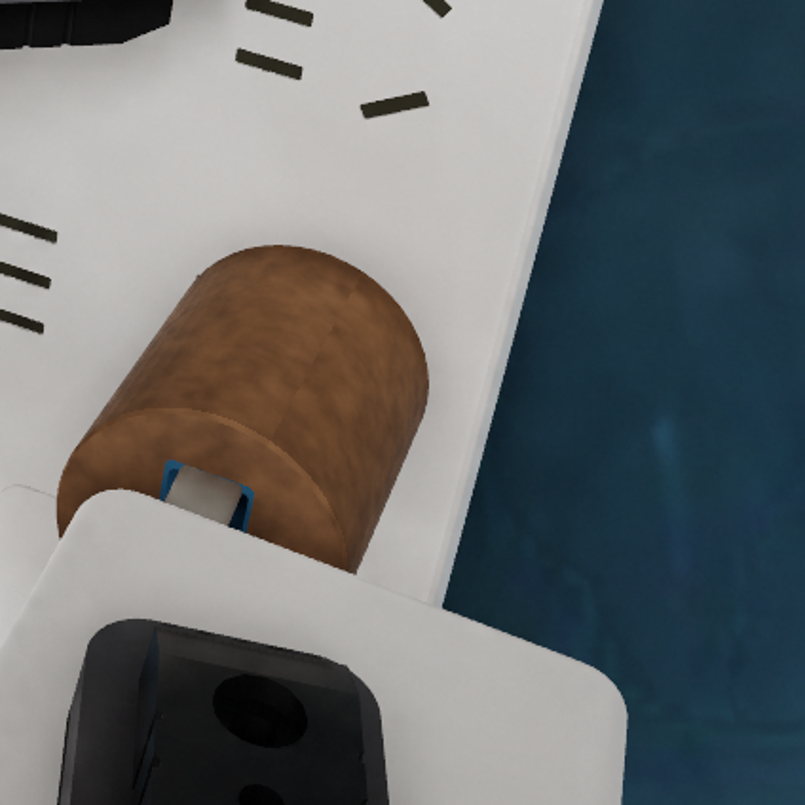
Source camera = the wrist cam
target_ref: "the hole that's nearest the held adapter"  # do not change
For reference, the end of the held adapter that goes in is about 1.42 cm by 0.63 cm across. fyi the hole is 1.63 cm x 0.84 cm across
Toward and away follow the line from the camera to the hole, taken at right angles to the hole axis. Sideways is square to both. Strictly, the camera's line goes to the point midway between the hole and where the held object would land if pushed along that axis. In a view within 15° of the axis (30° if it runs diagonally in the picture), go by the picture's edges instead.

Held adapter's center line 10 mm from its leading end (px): (168, 592)
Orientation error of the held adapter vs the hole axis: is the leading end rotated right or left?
Left
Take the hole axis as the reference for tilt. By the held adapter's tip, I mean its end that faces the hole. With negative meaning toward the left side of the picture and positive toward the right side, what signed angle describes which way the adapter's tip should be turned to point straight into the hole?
+3.3°
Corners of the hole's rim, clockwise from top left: (169, 467), (249, 495), (222, 623), (145, 594)
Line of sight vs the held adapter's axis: 37.1°
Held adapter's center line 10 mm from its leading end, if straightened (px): (160, 593)
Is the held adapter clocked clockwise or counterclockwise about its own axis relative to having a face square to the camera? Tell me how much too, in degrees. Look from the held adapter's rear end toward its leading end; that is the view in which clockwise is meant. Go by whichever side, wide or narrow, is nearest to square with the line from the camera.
Counterclockwise, 6.0°
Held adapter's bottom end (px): (196, 531)
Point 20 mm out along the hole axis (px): (123, 676)
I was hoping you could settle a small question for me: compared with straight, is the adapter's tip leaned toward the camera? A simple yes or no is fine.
No
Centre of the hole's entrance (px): (196, 546)
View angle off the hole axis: 41.1°
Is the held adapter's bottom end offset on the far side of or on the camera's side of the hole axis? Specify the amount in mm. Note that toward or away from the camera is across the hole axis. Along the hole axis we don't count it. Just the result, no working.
Camera's side, 4.4 mm
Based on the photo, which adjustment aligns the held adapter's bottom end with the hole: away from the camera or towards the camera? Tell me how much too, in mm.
Away, 4.4 mm
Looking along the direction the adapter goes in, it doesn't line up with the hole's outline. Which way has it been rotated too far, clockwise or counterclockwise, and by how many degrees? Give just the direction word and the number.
clockwise 4.4
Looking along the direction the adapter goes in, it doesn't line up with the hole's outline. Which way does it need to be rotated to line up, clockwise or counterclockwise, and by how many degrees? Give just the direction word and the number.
counterclockwise 4.4
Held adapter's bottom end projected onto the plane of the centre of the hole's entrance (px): (206, 512)
